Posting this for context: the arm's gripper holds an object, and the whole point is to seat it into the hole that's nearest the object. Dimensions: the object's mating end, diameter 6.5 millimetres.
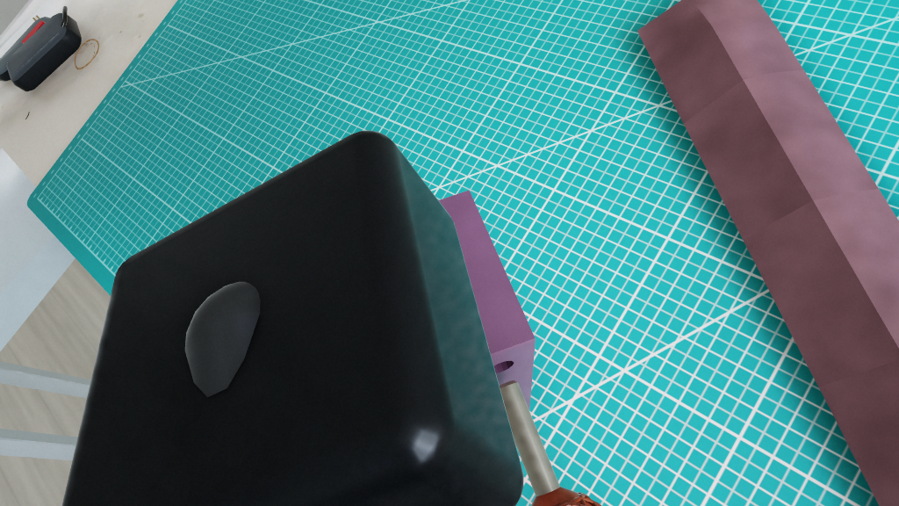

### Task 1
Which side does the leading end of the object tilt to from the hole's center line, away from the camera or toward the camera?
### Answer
Toward

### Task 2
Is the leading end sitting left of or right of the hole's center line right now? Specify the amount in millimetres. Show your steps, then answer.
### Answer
Leading end at [505, 383], hole at [501, 367]
Gap along the axis ≈ 3.5 mm
Pushed straight in, it lands at [500, 371]
Its miss has a component of 2.4 px left
Scale that way ≈ 3.74 px/mm
Offset = 2.4 / 3.74 = 0.6 mm
=> Left, 0.6 mm

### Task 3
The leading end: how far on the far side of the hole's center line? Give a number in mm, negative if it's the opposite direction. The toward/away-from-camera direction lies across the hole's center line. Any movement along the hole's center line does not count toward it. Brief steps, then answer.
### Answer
Leading end at [505, 383], hole at [501, 367]
Gap along the axis ≈ 3.5 mm
Pushed straight in, it lands at [500, 371]
Its miss has a component of 3.8 px away from the camera
Scale that way ≈ 1.18 px/mm
Offset = 3.8 / 1.18 = 3.2 mm
=> 3.2
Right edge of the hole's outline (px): [513, 362]
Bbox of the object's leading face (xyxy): [493, 379, 516, 388]
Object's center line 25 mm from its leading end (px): [542, 477]
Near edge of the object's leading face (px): [504, 382]
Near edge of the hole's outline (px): [499, 363]
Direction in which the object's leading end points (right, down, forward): [-0.35, -0.89, 0.30]
